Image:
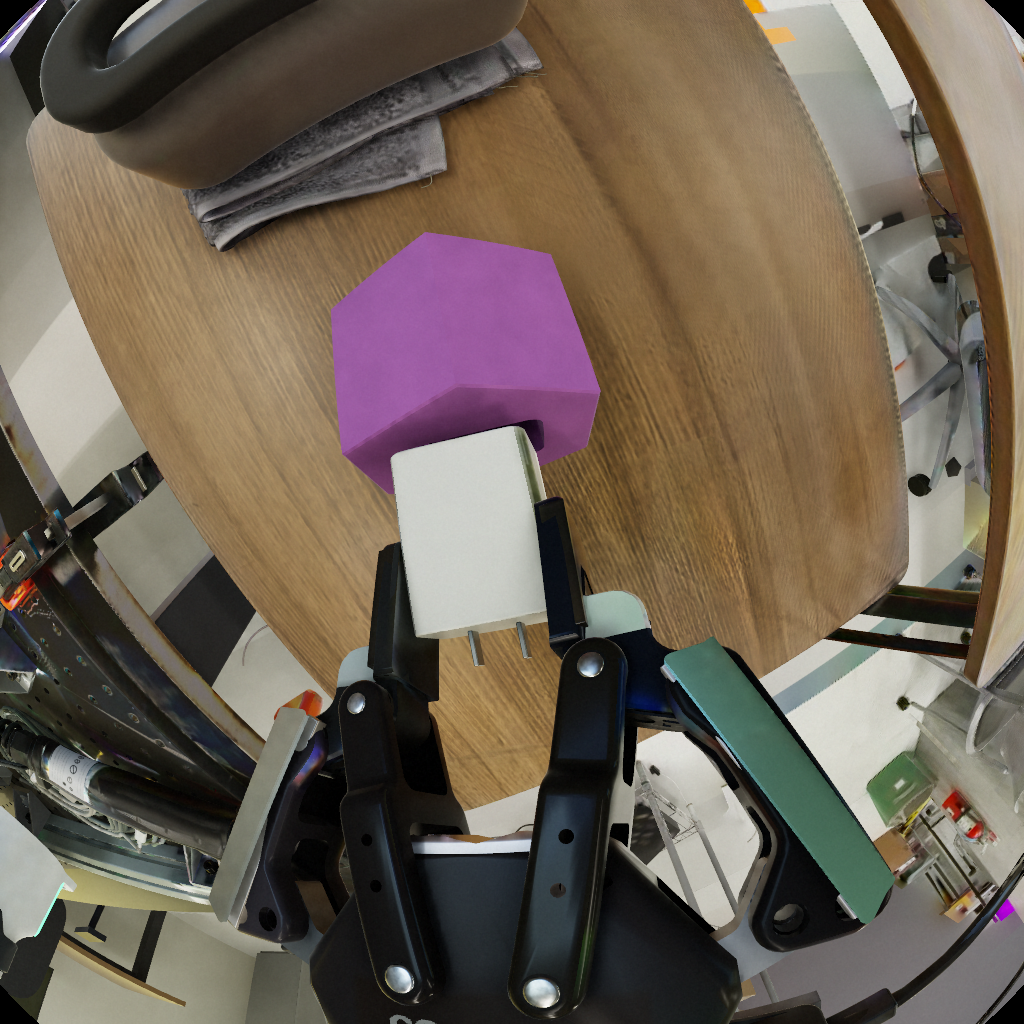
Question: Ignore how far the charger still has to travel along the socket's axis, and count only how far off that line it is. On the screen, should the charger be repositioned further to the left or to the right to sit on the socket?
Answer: It should be repositioned further to the right.
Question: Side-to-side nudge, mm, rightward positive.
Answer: 4.3 mm
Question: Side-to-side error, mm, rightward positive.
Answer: -4.3 mm
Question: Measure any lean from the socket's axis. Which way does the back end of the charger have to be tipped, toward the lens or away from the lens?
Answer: Away from the lens
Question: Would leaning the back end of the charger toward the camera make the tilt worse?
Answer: Yes
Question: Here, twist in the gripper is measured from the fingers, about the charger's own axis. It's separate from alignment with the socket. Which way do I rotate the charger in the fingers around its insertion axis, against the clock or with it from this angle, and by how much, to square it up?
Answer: Against the clock, 6°
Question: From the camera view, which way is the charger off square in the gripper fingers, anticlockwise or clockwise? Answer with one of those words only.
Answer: clockwise
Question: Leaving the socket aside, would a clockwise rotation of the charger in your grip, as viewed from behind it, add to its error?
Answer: Yes
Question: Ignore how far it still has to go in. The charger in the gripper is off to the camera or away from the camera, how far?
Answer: To the camera, 17.8 mm.
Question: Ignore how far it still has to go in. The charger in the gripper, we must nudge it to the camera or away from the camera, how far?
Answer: Away from the camera, 17.8 mm.
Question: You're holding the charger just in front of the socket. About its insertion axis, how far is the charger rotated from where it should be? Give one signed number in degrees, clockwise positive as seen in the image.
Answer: -6°
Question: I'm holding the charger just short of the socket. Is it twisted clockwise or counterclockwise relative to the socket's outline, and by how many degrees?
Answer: Counterclockwise, 6 degrees.
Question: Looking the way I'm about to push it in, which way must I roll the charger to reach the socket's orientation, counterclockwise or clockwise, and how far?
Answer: Clockwise, 6°.
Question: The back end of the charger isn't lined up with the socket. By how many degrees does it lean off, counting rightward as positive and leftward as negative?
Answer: -2°
